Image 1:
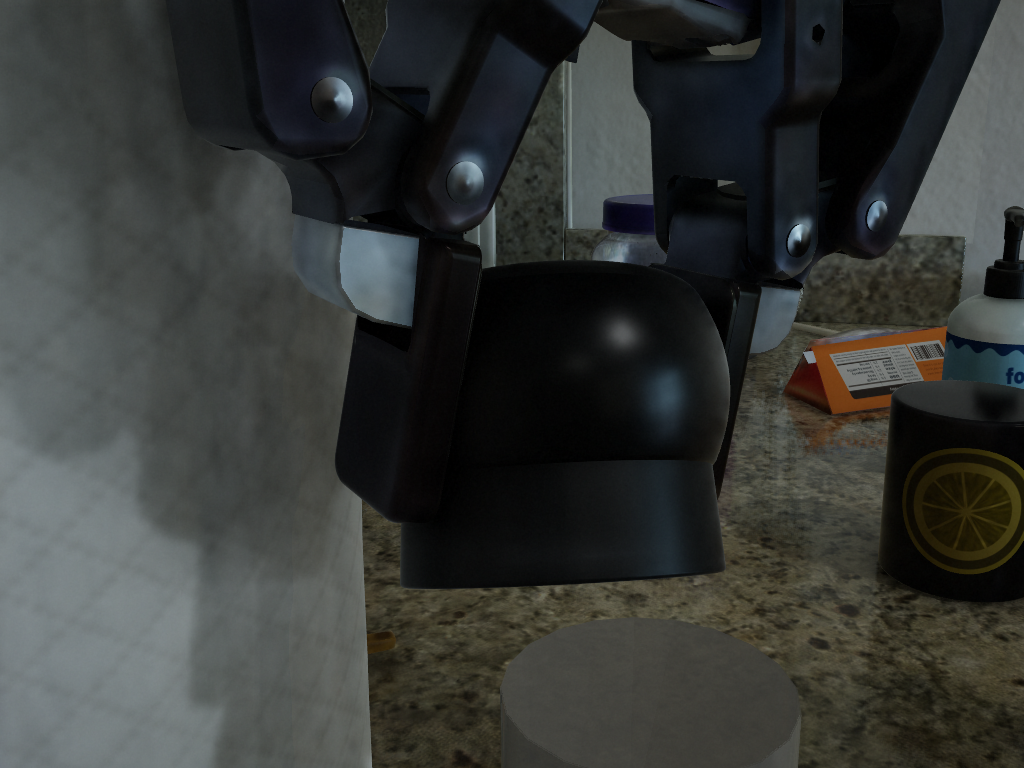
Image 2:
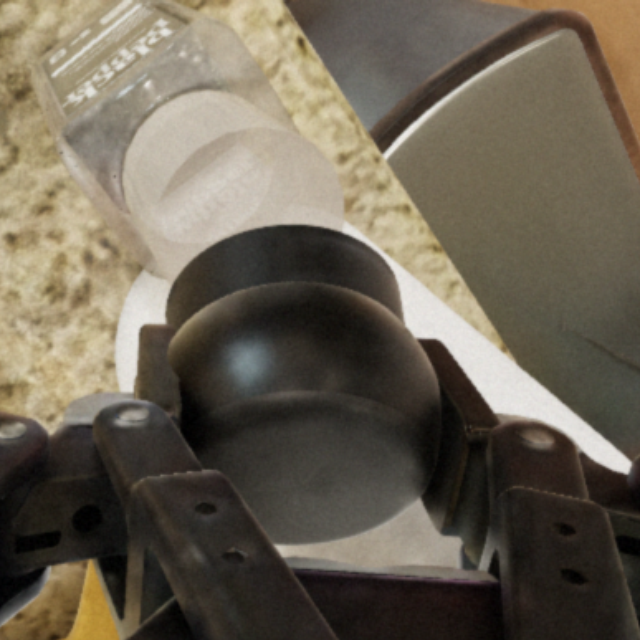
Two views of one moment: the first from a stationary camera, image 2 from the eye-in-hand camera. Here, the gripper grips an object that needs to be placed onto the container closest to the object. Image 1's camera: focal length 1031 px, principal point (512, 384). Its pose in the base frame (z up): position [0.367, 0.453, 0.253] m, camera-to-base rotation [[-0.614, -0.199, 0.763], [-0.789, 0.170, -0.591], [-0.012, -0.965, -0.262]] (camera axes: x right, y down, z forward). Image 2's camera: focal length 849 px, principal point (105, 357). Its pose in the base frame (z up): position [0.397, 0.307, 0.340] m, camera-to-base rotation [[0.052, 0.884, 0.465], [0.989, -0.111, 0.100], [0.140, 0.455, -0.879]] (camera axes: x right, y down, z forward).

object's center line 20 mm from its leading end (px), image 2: (287, 386)
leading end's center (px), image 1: (562, 578)
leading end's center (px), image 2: (280, 312)
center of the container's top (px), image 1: (648, 687)
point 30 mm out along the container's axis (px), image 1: (653, 489)
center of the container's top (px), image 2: (250, 226)
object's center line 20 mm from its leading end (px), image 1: (554, 444)
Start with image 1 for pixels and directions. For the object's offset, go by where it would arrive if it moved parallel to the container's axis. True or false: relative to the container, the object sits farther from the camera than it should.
True
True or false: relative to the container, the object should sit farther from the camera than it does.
False
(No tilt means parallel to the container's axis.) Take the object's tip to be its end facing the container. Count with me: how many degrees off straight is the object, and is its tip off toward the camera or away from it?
24 degrees, toward the camera.
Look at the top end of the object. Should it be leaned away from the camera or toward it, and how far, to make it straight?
Toward the camera, 24 degrees
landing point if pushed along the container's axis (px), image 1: (562, 653)
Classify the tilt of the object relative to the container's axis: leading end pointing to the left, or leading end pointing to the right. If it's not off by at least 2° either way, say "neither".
right
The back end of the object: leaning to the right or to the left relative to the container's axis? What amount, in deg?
left, 4°
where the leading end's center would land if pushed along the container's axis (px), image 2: (262, 289)
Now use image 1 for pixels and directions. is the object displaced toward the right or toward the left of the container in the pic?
toward the left
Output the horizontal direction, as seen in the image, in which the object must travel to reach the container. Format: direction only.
right
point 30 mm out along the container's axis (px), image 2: (298, 279)
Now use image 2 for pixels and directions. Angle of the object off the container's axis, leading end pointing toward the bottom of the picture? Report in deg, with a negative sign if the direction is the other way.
-21
